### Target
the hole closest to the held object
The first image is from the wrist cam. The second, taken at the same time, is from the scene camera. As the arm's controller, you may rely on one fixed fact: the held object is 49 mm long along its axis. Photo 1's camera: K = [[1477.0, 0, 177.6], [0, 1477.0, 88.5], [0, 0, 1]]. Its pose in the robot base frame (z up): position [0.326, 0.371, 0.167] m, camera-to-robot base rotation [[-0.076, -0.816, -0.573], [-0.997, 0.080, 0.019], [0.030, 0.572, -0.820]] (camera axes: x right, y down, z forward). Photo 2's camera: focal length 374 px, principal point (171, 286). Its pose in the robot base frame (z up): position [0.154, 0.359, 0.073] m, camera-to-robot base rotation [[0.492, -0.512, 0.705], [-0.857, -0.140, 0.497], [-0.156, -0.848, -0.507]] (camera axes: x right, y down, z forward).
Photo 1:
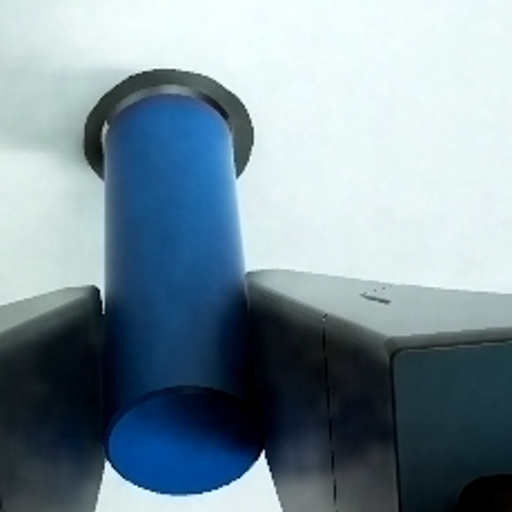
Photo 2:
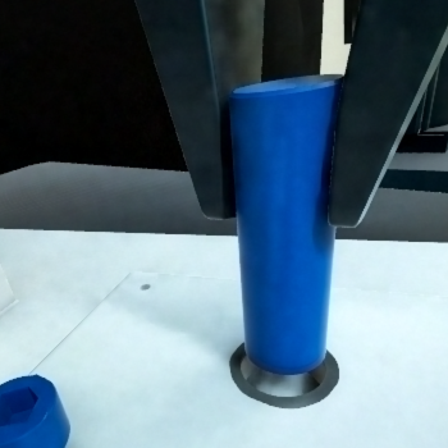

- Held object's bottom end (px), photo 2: (284, 349)
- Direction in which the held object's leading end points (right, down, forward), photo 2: [0.15, 0.84, 0.51]
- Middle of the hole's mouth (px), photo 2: (281, 365)
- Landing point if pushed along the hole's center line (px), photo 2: (284, 359)
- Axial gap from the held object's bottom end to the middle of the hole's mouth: 3.0 mm

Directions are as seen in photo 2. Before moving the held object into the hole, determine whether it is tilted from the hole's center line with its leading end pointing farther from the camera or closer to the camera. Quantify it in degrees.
0°
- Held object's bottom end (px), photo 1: (167, 143)
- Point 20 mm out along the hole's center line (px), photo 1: (172, 242)
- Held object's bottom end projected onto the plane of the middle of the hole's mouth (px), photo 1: (167, 128)
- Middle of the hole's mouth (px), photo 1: (168, 139)

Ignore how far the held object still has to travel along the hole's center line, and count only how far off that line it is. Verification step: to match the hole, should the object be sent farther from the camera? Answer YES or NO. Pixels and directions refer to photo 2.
NO

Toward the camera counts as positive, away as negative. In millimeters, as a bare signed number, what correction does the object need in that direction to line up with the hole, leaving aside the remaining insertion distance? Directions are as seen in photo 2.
1.7
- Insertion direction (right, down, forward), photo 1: [-0.03, -0.57, 0.82]
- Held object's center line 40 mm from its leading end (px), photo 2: (284, 151)
